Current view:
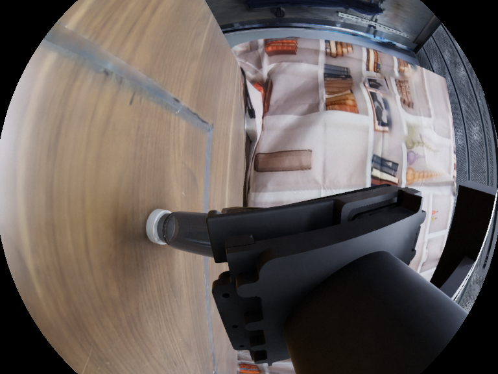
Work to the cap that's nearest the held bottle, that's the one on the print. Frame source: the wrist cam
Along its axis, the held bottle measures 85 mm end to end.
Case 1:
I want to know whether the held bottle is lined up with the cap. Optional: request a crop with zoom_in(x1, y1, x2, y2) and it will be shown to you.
zoom_in(150, 180, 250, 280)
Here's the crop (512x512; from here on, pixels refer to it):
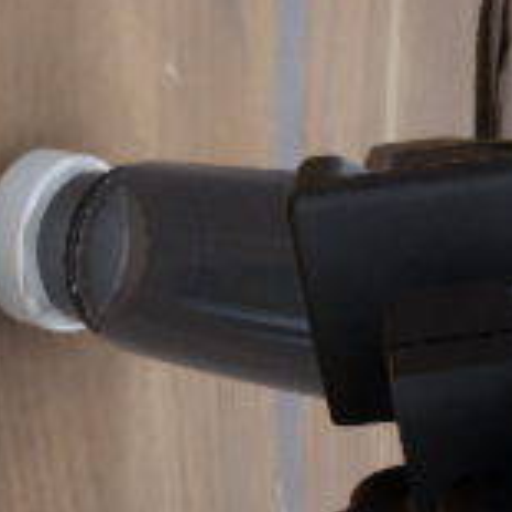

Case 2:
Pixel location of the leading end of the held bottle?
(95, 247)

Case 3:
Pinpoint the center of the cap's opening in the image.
(79, 245)

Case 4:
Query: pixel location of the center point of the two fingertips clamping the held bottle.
(423, 245)

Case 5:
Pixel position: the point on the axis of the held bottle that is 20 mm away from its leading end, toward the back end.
(168, 261)

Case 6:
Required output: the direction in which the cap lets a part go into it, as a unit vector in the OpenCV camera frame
[-0.97, -0.06, 0.22]

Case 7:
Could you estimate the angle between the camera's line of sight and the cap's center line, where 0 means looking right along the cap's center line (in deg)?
51.7

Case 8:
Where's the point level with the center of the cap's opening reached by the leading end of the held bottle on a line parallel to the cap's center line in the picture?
(79, 244)

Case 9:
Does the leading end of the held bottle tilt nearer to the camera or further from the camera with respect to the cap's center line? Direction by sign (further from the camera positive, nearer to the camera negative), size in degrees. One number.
9.5

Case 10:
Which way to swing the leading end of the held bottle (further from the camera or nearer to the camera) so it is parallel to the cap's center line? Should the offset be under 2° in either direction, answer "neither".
Nearer

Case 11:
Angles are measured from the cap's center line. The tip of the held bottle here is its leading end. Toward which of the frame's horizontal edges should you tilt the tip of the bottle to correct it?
Toward the top edge

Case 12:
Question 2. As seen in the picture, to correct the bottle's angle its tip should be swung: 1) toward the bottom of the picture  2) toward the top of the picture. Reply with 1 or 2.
2
